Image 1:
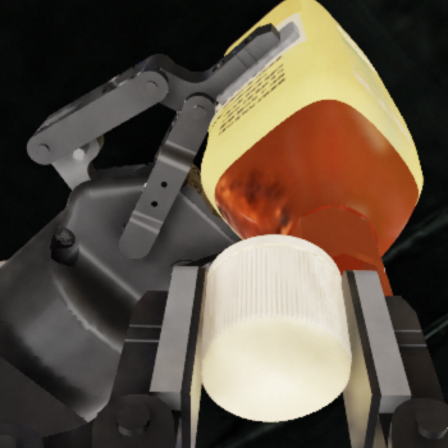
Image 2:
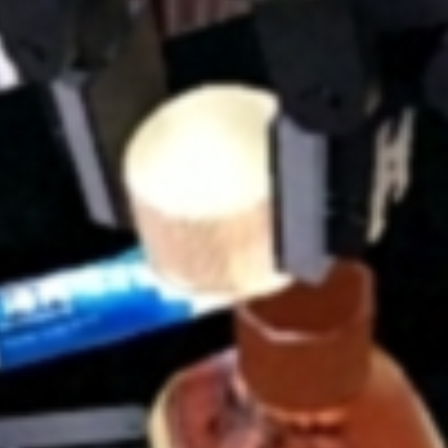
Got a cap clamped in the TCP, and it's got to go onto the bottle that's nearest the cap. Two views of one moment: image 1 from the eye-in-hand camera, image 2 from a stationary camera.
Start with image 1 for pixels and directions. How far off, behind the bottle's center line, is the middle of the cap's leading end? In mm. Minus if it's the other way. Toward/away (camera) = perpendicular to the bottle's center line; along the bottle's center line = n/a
-6.9
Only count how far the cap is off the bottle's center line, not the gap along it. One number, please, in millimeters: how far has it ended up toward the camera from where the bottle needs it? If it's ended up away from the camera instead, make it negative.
+6.9 mm
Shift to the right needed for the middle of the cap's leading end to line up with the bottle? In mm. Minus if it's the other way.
14.8
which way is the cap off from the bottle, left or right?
left
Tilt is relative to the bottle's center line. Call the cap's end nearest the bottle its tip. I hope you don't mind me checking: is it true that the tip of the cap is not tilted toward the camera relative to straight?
No
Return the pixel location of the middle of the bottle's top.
(340, 294)
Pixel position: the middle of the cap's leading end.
(274, 286)
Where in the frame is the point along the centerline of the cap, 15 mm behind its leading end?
(275, 335)
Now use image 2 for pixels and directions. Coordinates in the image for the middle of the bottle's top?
(302, 290)
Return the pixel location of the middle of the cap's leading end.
(228, 237)
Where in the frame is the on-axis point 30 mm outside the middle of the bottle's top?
(305, 165)
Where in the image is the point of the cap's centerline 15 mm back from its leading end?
(219, 187)
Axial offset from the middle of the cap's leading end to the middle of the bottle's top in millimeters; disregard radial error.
3.8 mm
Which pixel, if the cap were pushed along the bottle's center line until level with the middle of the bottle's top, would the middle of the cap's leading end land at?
(229, 251)
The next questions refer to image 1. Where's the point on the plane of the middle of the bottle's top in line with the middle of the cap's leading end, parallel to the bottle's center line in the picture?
(274, 277)
